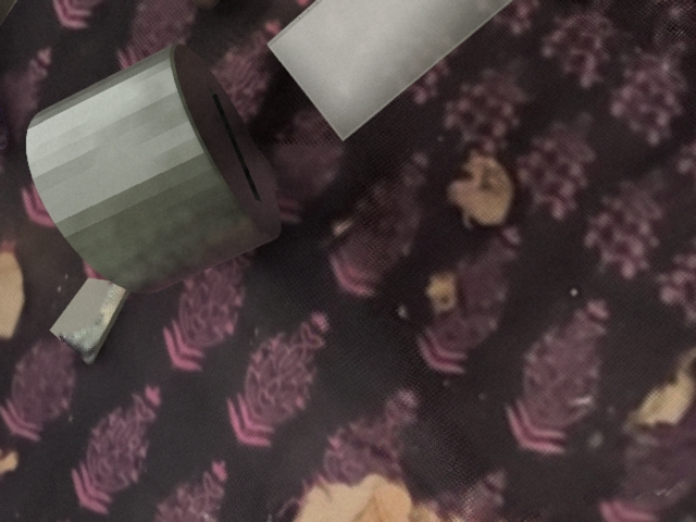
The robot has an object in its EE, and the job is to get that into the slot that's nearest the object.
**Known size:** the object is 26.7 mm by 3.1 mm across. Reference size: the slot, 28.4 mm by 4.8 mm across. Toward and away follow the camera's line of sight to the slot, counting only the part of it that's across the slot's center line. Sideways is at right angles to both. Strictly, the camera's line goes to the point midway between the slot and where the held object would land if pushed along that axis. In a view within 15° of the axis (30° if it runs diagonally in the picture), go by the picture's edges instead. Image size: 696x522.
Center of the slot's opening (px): (235, 144)
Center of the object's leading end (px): (306, 94)
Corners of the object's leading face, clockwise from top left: (266, 43), (342, 141), (342, 142), (268, 47)
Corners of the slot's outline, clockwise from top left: (208, 85), (216, 93), (261, 202), (255, 199)
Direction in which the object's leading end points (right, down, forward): [-0.78, 0.62, 0.10]
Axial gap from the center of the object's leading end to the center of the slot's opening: 19.6 mm
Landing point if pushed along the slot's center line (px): (229, 131)
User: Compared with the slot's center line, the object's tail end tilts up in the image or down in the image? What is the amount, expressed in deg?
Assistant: 14° up
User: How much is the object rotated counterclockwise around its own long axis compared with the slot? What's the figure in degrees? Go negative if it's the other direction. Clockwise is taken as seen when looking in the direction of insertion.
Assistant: 13
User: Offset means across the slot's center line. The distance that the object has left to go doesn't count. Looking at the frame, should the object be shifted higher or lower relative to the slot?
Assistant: Lower
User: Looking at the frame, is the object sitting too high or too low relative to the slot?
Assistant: Too high
